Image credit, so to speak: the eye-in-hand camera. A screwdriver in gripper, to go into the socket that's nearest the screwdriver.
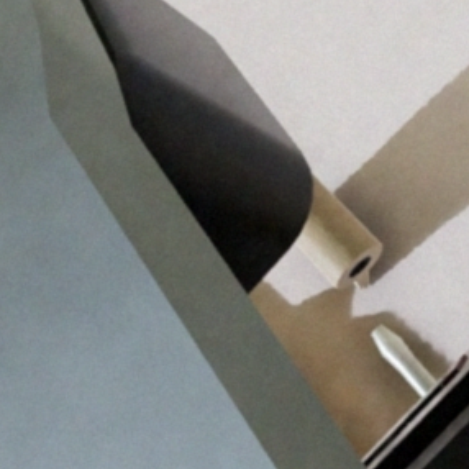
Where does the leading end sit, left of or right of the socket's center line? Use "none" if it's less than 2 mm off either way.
left

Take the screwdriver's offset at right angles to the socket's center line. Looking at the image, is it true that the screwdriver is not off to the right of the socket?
Yes

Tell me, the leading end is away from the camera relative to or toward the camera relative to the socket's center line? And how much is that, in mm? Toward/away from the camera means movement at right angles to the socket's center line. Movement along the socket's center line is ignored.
5.2 mm away

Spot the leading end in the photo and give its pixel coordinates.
[376, 329]

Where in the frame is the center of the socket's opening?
[360, 267]

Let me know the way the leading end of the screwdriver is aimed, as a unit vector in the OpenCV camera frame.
[-0.66, -0.65, 0.36]

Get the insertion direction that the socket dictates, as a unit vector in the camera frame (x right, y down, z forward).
[-0.67, -0.65, 0.36]

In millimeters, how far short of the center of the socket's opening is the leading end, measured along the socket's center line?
11.6 mm

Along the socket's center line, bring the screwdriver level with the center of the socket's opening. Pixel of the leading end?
[342, 292]
